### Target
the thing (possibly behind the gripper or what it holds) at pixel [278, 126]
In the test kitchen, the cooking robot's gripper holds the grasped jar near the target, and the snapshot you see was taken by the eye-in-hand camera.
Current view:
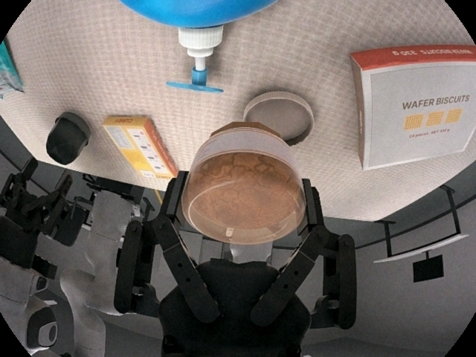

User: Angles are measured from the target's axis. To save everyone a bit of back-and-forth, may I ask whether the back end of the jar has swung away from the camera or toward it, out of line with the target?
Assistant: Toward

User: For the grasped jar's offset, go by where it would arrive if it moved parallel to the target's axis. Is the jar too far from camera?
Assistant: No

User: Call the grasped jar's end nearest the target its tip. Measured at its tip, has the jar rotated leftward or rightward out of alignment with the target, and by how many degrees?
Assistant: Leftward, 4°

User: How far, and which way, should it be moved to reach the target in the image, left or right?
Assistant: 31.7 mm right
